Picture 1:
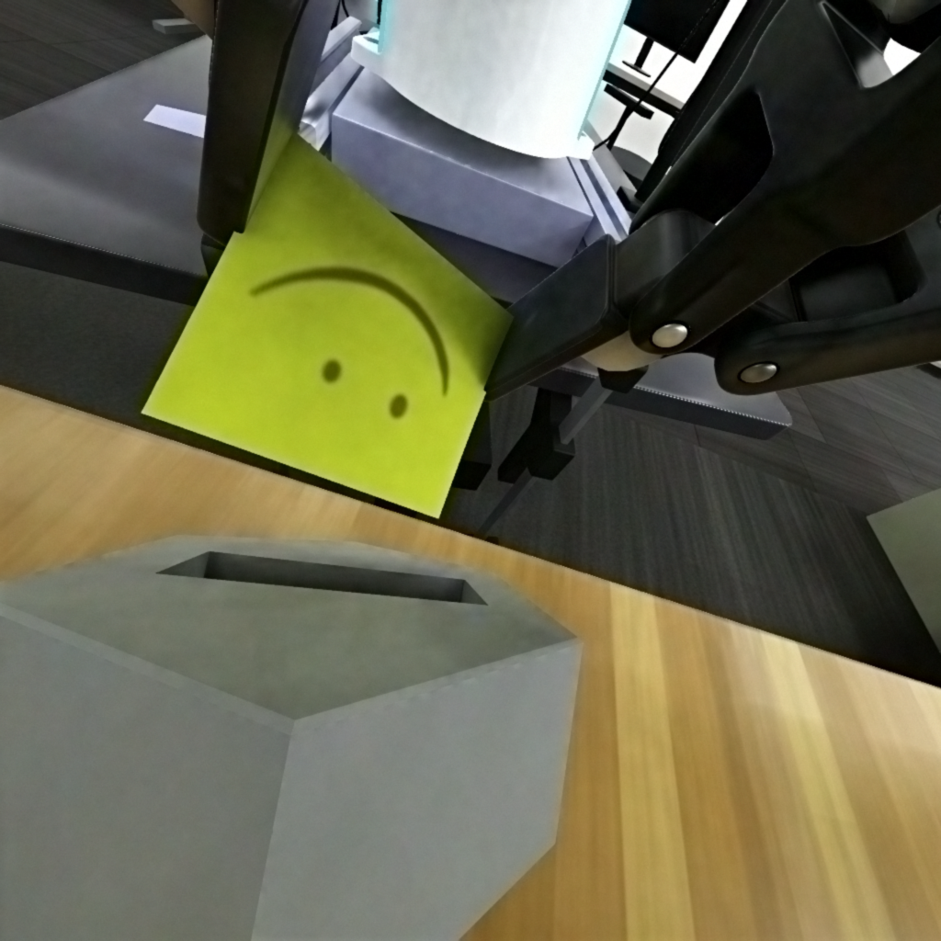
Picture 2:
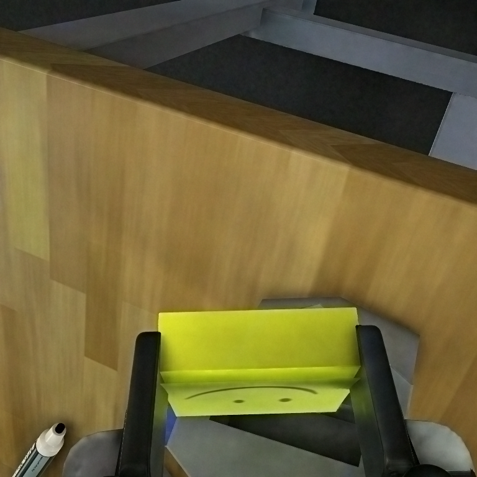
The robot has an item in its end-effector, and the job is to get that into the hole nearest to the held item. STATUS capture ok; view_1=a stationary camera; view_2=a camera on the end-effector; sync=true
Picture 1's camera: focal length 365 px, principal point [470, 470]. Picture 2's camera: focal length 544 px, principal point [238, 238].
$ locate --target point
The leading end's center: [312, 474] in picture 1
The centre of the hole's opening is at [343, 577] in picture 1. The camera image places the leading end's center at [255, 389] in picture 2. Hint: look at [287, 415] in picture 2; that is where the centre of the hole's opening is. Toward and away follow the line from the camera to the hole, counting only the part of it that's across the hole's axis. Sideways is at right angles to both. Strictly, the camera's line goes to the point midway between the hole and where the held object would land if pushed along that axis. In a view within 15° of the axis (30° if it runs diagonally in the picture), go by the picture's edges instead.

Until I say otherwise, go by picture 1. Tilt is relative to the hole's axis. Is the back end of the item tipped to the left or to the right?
right

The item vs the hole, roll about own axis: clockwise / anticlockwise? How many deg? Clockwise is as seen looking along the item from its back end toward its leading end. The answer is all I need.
anticlockwise, 20°

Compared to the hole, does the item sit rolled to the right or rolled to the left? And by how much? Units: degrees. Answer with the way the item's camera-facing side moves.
right, 20°

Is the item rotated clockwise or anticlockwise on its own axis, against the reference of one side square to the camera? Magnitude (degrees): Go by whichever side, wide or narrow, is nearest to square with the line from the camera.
anticlockwise, 12°

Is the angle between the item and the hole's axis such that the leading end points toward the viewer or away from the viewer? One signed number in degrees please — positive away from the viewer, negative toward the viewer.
-1

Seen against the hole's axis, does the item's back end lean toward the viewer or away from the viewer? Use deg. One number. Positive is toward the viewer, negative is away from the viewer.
-1
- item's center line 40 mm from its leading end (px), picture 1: [387, 299]
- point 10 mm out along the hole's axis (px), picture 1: [353, 526]
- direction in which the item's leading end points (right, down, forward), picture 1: [-0.33, 0.93, -0.15]
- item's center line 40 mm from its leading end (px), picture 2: [258, 350]
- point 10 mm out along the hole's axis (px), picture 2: [284, 408]
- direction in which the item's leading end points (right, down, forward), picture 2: [0.01, 0.50, 0.86]
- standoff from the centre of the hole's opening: 18.9 mm
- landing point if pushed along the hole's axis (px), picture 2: [263, 404]
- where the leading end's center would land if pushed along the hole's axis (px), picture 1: [293, 570]

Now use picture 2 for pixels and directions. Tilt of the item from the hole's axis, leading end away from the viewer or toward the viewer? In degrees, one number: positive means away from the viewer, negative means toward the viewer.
6
